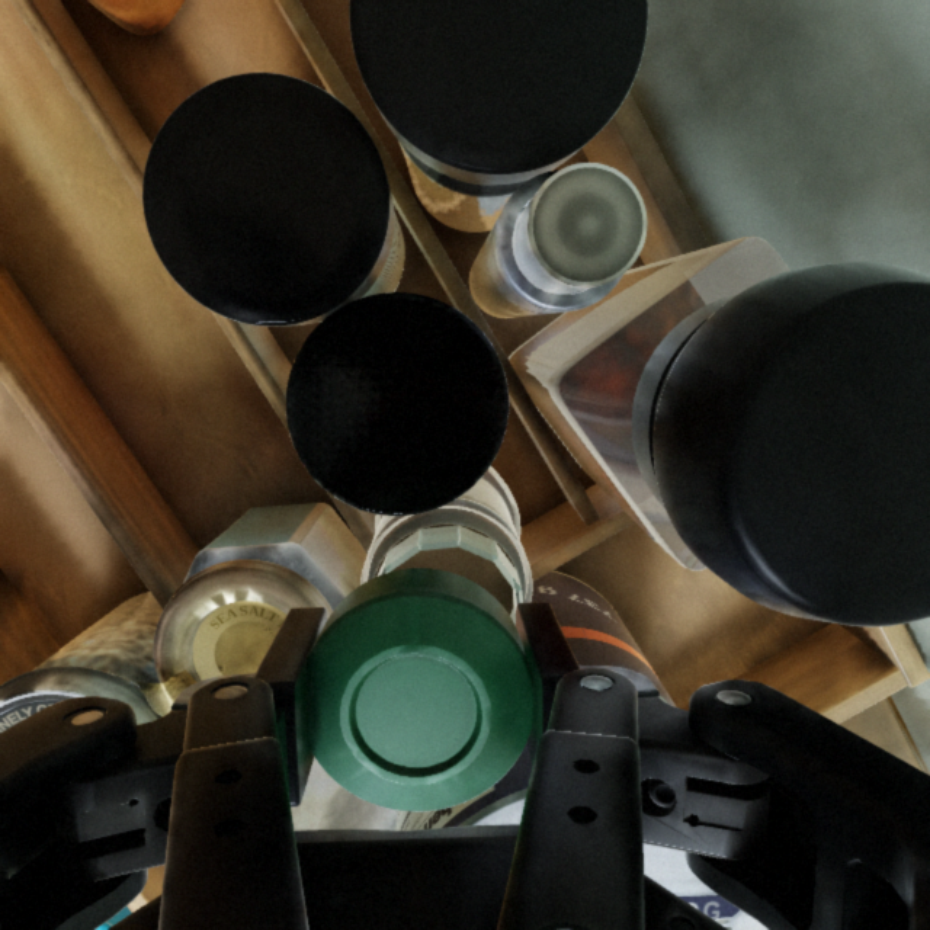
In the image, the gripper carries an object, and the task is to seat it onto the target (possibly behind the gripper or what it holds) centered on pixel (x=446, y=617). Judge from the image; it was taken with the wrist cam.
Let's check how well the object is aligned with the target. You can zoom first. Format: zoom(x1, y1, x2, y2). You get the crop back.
zoom(240, 410, 580, 750)
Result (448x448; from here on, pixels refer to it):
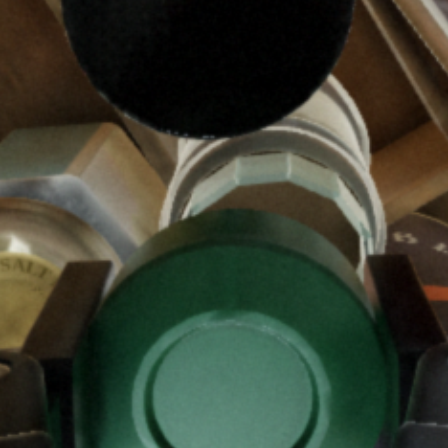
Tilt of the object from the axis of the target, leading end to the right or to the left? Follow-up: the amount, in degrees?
right, 1.0°
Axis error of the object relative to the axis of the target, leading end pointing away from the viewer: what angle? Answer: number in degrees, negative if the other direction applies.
-0.3
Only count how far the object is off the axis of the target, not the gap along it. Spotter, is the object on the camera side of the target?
No
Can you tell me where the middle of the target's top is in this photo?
x=272, y=273
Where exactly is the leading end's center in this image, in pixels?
x=238, y=339
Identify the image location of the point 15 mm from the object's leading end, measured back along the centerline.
x=233, y=389
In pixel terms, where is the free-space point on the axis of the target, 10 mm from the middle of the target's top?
x=273, y=297
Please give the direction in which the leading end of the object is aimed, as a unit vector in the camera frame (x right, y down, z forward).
[-0.02, -0.18, 0.98]
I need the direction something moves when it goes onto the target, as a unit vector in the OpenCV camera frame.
[-0.03, -0.17, 0.98]
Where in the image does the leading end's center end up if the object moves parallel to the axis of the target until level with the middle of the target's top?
x=241, y=285
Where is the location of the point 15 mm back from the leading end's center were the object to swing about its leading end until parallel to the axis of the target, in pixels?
x=235, y=389
